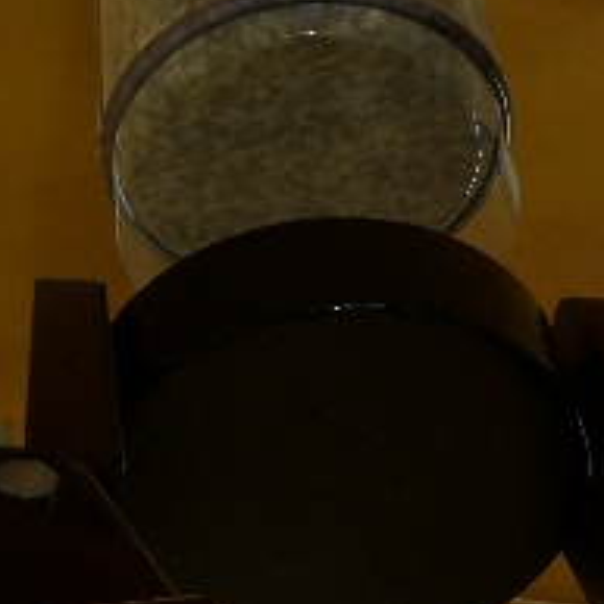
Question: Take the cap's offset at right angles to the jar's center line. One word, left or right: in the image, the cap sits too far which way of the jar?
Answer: left
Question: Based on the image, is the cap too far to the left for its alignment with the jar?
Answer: Yes
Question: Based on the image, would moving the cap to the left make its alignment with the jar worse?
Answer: Yes
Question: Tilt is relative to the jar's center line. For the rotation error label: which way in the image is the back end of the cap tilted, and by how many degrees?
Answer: Right, 2.2°
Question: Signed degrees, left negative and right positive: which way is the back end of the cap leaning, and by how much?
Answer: +2.2°
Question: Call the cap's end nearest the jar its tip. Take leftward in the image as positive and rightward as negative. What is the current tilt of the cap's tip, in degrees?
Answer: 2.2°
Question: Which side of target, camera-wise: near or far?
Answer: Far.
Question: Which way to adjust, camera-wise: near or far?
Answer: Near.
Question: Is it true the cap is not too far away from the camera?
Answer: No
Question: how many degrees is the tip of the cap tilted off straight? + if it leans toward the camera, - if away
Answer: -7.4°
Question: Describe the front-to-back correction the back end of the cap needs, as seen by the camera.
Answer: Leaning away from the camera
